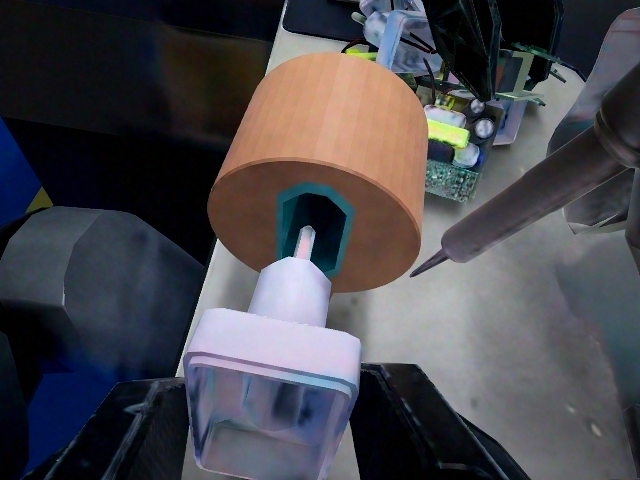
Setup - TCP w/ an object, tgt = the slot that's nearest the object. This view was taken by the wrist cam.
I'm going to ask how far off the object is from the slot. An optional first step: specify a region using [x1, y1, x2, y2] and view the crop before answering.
[120, 120, 480, 480]
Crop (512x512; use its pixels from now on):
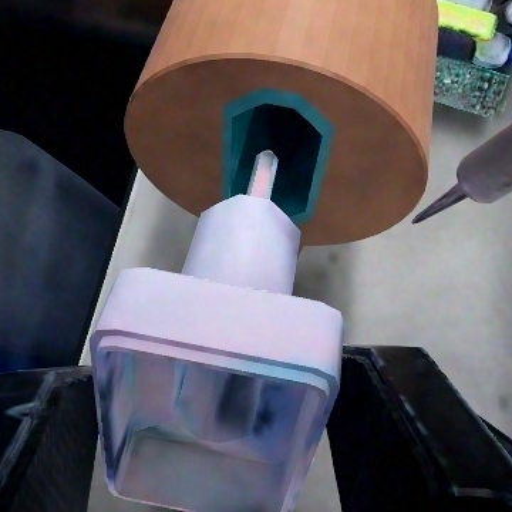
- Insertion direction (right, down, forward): [0.19, -0.80, 0.58]
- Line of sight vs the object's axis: 44 degrees
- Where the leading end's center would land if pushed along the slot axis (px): (268, 168)
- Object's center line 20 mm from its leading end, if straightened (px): (237, 292)
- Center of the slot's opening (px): (271, 168)
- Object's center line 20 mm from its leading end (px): (242, 277)
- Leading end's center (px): (261, 193)
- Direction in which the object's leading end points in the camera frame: [0.13, -0.65, 0.75]

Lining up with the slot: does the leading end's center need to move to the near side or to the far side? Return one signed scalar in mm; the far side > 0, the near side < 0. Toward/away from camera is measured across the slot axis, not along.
-0.4

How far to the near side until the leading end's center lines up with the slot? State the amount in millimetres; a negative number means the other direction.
+0.4

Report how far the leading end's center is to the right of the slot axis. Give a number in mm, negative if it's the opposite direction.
-0.7

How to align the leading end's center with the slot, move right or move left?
Right

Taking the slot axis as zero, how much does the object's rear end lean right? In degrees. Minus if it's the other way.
+1

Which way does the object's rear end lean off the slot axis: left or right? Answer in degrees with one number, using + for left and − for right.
-1

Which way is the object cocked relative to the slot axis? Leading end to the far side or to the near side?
Far side

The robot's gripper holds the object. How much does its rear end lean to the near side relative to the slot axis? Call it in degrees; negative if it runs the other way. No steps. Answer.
+13
